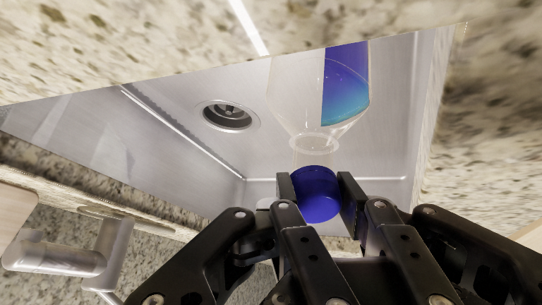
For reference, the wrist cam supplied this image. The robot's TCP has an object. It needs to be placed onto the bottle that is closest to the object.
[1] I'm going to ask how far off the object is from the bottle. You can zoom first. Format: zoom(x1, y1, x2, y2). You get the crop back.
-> zoom(280, 140, 380, 240)
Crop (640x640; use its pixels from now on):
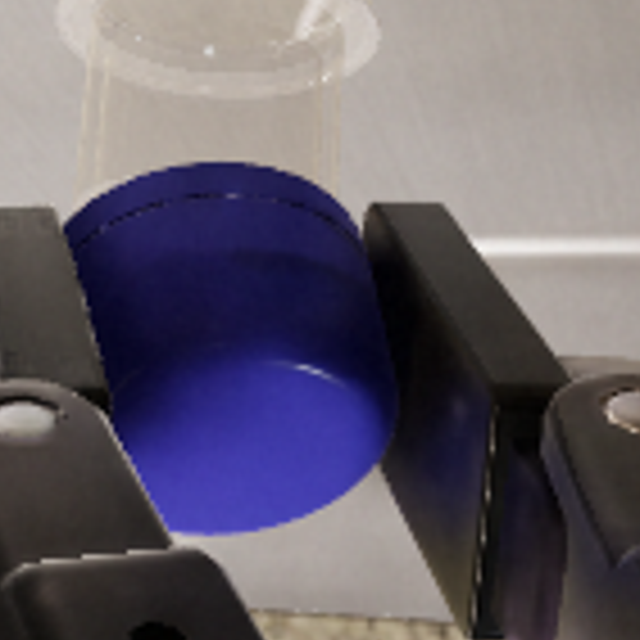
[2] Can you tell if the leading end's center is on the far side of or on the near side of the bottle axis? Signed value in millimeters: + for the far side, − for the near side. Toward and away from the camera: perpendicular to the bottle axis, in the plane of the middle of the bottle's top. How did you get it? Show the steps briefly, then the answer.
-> Leading end at (199, 275), bottle at (202, 222)
Gap along the axis ≈ 7.8 mm
Pushed straight on, it lands at (204, 196)
Its miss has a component of 26.3 px to the near side
Scale that way ≈ 3.73 px/mm
Offset = 26.3 / 3.73 = 7.1 mm
Answer: -7.1
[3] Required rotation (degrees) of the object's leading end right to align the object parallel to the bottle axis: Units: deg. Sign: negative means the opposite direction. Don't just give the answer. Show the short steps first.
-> Leading end at (199, 275)
10 mm back along its center line: (215, 360)
If it were straight, that would be at (191, 381)
The difference has a component of 21.7 px right
At about 11.5 px/mm, that's 21.7 / 11.5 = 1.9 mm
Its tail end leans asin(1.9 / 10) = 11° that way, so its leading end points left
Answer: +11
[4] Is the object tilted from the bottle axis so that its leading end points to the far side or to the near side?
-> Far side
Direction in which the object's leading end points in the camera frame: [-0.04, -0.67, 0.74]
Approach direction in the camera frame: [0.12, -0.91, 0.40]
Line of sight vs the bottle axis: 70°
